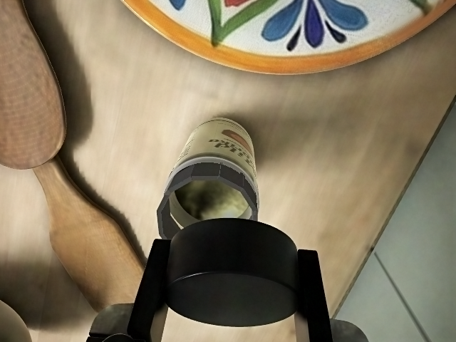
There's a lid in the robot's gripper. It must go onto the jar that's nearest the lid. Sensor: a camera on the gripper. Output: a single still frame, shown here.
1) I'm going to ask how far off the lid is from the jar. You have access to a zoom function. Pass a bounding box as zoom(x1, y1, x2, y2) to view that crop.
zoom(80, 72, 350, 342)
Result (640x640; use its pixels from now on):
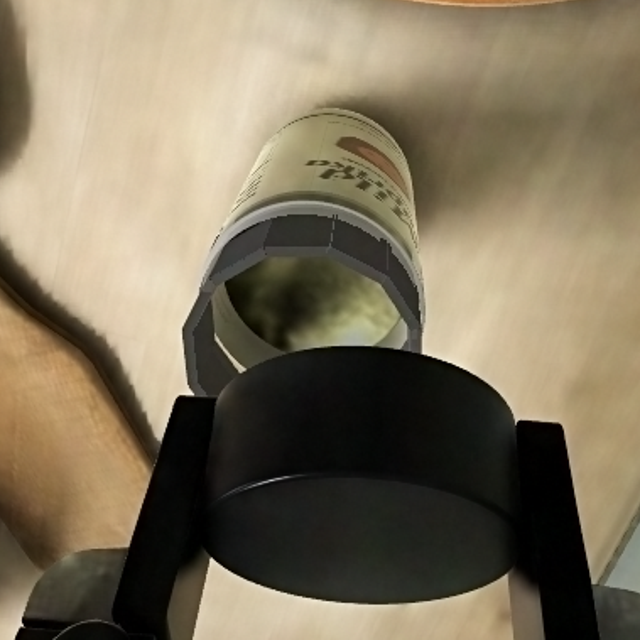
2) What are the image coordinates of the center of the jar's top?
[302, 357]
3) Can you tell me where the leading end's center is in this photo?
[364, 430]
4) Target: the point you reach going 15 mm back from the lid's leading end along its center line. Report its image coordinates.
[361, 518]
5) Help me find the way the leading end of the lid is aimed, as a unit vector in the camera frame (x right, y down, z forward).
[0.04, -0.74, 0.67]
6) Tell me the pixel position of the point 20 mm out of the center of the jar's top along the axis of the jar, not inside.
[290, 418]
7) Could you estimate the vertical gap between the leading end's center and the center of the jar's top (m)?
0.015
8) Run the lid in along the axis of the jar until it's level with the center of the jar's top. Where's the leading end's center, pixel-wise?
[366, 383]
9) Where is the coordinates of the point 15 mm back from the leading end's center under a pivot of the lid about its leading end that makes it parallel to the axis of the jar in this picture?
[362, 487]
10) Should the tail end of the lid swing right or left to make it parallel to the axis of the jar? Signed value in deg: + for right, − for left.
-2
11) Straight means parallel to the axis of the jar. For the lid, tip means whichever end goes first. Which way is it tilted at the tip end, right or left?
left
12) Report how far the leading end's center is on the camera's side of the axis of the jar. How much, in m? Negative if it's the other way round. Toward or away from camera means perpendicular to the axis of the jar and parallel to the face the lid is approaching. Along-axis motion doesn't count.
-0.004
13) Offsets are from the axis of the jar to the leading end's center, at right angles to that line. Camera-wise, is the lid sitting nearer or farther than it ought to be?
farther
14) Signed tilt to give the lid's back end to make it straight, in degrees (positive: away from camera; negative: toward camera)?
-27°
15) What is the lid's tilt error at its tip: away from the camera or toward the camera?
The tip is off by 27° toward the camera.
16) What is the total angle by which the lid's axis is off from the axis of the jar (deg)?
27
